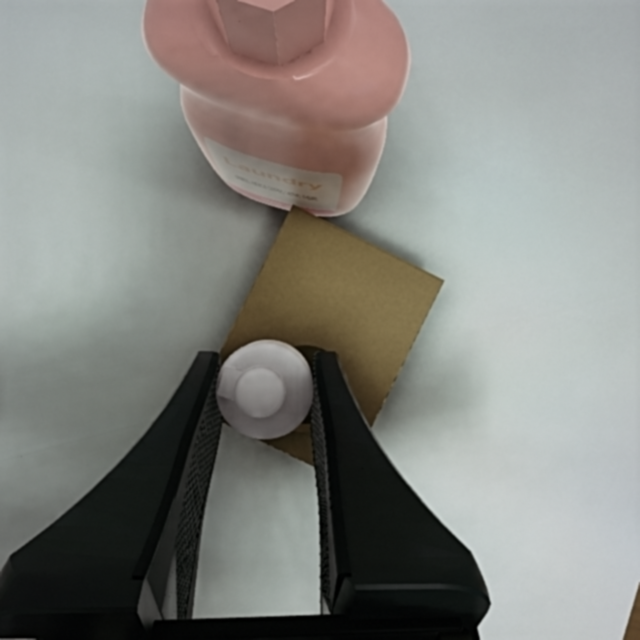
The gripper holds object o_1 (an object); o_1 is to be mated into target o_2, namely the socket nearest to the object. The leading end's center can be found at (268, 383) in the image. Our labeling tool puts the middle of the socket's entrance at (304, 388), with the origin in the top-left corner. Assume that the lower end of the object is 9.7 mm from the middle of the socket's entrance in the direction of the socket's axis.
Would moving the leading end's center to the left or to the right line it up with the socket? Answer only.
right

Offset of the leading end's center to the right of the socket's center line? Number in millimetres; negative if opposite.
-10

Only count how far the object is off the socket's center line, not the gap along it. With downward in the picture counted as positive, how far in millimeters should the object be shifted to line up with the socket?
+3 mm

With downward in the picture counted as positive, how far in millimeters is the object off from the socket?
-3 mm

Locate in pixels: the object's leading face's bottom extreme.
(268, 427)

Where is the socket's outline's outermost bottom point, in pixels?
(305, 432)

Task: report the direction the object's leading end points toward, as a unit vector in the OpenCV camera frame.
[-0.03, 0.00, 1.00]

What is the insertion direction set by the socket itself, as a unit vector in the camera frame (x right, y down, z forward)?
[-0.03, -0.02, 1.00]

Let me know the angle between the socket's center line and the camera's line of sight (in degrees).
9 degrees

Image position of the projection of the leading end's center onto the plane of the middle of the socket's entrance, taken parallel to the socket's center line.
(271, 379)

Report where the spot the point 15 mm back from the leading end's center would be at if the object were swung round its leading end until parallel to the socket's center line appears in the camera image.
(263, 392)

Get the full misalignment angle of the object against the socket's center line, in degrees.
1 degree
